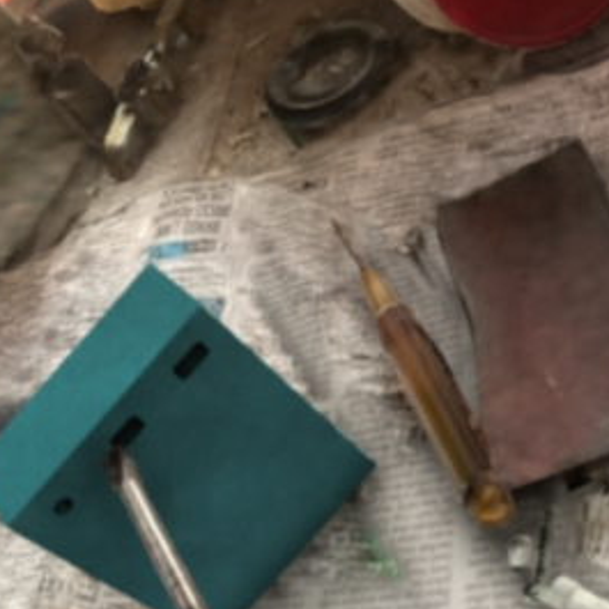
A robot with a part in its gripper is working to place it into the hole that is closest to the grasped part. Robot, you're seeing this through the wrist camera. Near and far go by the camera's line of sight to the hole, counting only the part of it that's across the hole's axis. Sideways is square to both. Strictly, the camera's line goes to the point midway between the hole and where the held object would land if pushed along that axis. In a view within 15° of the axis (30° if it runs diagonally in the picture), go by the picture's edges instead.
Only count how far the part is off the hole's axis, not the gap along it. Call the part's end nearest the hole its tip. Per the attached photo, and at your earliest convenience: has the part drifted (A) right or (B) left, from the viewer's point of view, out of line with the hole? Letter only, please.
B

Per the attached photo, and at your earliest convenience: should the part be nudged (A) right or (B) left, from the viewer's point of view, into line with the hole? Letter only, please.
A

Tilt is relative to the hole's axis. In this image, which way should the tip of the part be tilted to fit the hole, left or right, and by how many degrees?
Left, 7 degrees
